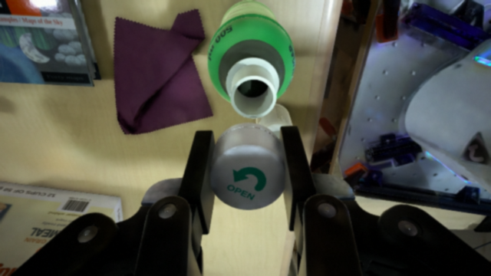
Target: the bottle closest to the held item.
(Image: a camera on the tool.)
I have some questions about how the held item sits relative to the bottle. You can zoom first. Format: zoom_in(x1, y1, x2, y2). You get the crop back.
zoom_in(200, 60, 360, 220)
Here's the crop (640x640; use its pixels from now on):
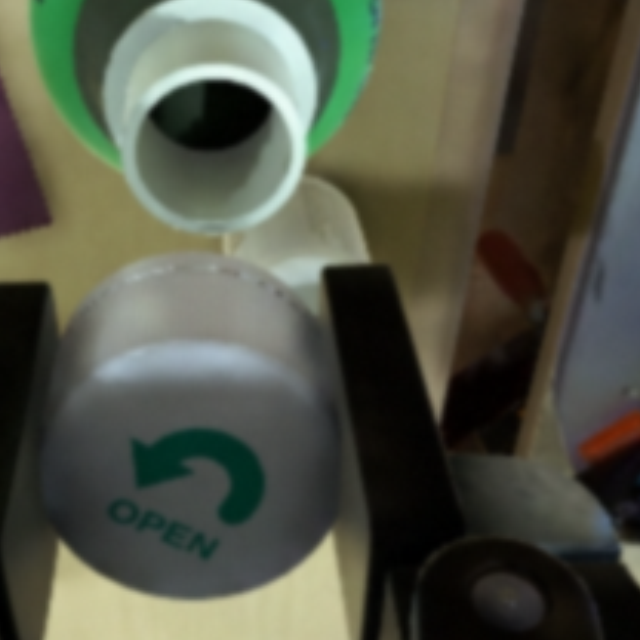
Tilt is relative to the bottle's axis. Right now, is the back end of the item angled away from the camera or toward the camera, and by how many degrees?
Toward the camera, 8 degrees
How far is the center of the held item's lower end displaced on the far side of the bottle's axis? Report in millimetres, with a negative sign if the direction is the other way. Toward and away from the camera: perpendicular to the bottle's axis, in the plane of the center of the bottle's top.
11.7
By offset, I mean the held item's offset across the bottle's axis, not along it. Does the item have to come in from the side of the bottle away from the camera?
Yes
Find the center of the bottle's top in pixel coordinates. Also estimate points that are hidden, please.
(213, 154)
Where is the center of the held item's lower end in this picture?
(192, 376)
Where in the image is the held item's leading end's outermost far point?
(197, 488)
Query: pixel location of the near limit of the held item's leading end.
(186, 250)
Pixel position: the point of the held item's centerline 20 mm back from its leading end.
(192, 478)
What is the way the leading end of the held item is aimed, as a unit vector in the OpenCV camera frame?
[0.01, -0.42, 0.91]
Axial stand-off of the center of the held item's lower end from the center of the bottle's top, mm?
34.3 mm
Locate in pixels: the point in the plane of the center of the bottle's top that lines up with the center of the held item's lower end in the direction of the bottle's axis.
(190, 231)
